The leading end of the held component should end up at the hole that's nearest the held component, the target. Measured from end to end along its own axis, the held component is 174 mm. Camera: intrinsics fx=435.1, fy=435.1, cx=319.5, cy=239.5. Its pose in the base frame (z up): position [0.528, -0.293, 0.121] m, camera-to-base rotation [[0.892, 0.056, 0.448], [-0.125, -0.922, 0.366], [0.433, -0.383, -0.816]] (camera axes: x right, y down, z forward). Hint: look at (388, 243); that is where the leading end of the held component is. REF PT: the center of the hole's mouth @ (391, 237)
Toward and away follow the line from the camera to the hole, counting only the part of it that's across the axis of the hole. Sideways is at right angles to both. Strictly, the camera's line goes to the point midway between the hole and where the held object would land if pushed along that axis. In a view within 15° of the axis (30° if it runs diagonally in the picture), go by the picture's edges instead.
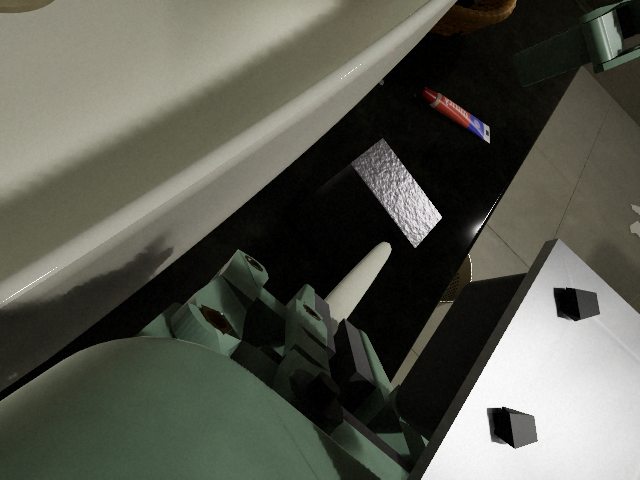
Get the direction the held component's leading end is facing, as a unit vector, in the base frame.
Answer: [0.71, 0.69, 0.13]
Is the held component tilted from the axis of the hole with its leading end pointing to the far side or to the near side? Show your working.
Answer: Leading end at (388, 243)
30 mm back along its center line: (351, 289)
If it were straight, that would be at (351, 283)
The difference has a component of 5.5 px to the far side
At about 1.32 px/mm, that's 5.5 / 1.32 = 4.2 mm
Its tail end leans asin(4.2 / 30) = 8° that way, so its leading end points to the near side
Answer: Near side
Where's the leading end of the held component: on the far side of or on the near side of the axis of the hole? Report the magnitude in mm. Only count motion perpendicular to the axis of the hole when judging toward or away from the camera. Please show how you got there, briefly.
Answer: Leading end at (388, 243), hole at (391, 237)
Gap along the axis ≈ 8.9 mm
Pushed straight in, it lands at (398, 233)
Its miss has a component of 8.0 px to the near side
Scale that way ≈ 1.44 px/mm
Offset = 8.0 / 1.44 = 5.6 mm
Answer: Near side, 5.6 mm
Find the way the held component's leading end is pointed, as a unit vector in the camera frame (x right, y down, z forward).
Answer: [0.60, -0.65, 0.47]
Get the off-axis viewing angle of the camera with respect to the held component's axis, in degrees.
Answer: 57°
